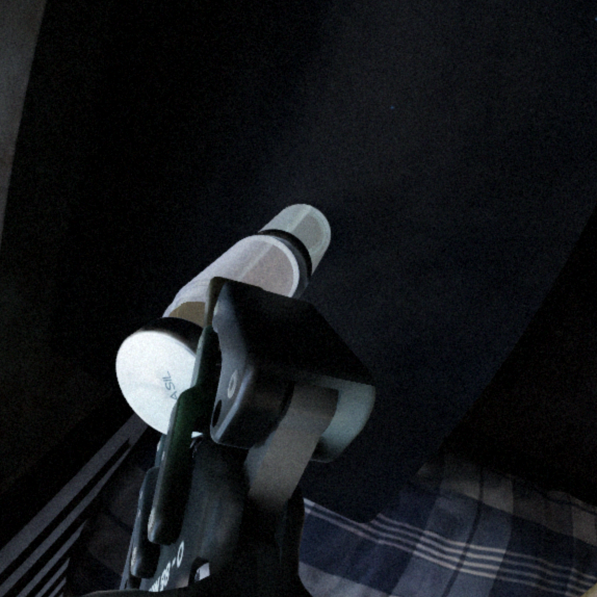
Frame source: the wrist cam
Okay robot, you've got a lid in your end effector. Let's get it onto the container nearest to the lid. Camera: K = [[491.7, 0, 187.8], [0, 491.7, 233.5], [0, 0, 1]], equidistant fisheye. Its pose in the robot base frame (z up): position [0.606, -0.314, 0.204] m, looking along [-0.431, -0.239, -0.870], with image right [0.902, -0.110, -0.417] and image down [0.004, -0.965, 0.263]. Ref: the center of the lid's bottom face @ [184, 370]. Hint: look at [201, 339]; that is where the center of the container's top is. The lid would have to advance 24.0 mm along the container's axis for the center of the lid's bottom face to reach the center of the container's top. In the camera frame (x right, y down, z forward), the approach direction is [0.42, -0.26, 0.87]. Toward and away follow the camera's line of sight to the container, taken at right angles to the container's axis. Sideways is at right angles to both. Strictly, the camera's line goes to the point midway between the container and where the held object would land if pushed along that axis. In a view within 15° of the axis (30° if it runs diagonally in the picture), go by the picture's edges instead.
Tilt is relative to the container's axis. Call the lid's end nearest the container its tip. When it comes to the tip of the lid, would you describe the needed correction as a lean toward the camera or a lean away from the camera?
Away
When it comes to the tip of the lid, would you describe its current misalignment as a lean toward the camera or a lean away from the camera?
Toward
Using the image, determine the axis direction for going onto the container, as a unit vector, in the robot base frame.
[0.00, 0.00, -1.00]
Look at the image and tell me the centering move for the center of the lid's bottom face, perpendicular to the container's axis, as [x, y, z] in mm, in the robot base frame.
[-3.4, 0.7, 0.0]
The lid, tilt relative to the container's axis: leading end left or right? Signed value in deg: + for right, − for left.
5
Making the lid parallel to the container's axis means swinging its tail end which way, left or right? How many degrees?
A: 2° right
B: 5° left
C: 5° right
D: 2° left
C
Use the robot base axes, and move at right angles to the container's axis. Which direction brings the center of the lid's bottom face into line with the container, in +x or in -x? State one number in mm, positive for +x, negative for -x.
-3.4
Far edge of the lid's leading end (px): [158, 399]
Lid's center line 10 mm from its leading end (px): [169, 383]
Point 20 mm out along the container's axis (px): [180, 362]
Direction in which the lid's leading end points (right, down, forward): [0.52, -0.26, 0.82]
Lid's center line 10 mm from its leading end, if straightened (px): [172, 384]
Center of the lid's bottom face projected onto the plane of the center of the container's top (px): [209, 341]
